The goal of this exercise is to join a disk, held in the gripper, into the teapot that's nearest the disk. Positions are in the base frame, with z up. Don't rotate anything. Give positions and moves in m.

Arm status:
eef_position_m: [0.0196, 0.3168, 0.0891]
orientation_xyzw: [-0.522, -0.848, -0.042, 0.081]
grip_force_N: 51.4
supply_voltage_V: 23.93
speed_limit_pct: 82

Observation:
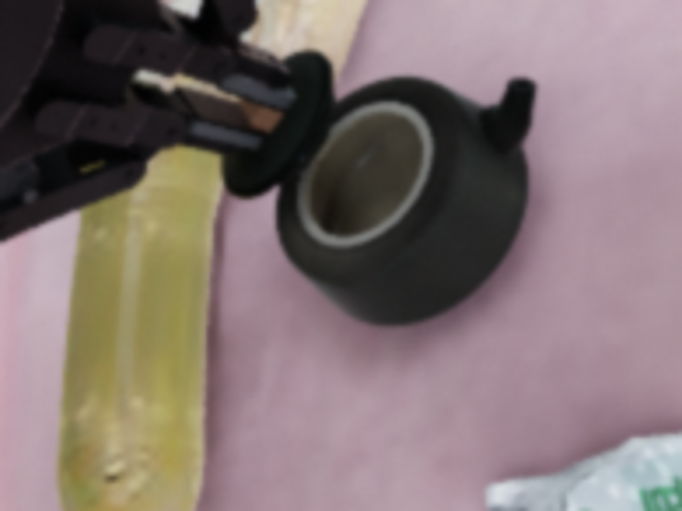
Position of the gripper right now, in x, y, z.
[0.0196, 0.3168, 0.0891]

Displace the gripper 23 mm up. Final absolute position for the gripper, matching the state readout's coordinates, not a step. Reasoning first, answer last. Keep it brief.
Now at [0.0196, 0.3168, 0.0891]
Move by [0.0000, 0.0000, 0.0230]
x: 0.0196 + 0.0000 = 0.0196
y: 0.3168 + 0.0000 = 0.3168
z: 0.0891 + 0.0230 = 0.1121
Answer: [0.0196, 0.3168, 0.1121]
